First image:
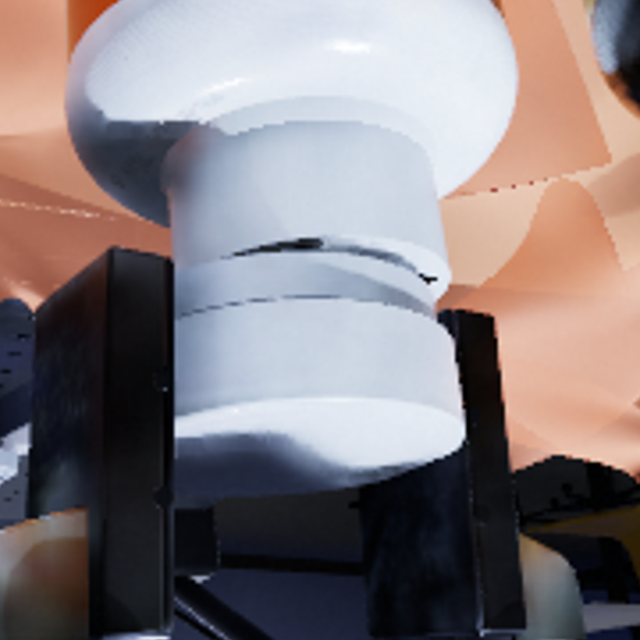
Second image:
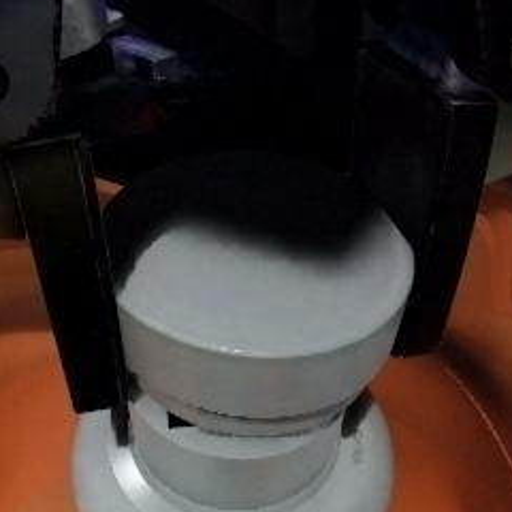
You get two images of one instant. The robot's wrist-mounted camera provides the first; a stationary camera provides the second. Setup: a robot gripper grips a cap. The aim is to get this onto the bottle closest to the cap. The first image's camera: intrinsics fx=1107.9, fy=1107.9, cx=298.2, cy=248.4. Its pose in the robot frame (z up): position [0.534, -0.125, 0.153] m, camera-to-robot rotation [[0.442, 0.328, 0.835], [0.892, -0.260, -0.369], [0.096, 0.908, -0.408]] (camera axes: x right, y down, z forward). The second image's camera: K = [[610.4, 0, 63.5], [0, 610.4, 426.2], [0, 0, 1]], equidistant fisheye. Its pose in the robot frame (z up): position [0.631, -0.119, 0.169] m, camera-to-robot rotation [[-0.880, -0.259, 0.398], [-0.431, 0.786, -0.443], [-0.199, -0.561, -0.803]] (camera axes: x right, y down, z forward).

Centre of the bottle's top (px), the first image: (312, 295)
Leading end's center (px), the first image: (278, 317)
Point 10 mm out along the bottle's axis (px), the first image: (321, 377)
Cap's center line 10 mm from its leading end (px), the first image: (284, 399)
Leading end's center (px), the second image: (248, 325)
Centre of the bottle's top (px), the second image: (238, 357)
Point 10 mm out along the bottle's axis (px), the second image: (239, 304)
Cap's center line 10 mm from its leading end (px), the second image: (252, 271)
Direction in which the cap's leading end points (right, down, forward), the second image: [0.18, 0.56, 0.81]
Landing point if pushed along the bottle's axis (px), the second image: (248, 333)
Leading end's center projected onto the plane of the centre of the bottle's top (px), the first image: (276, 304)
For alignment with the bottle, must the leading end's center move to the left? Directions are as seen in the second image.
Yes
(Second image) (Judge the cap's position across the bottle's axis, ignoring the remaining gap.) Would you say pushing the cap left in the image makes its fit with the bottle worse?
No
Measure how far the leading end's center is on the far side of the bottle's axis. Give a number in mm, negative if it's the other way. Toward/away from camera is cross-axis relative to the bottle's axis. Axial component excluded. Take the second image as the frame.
4
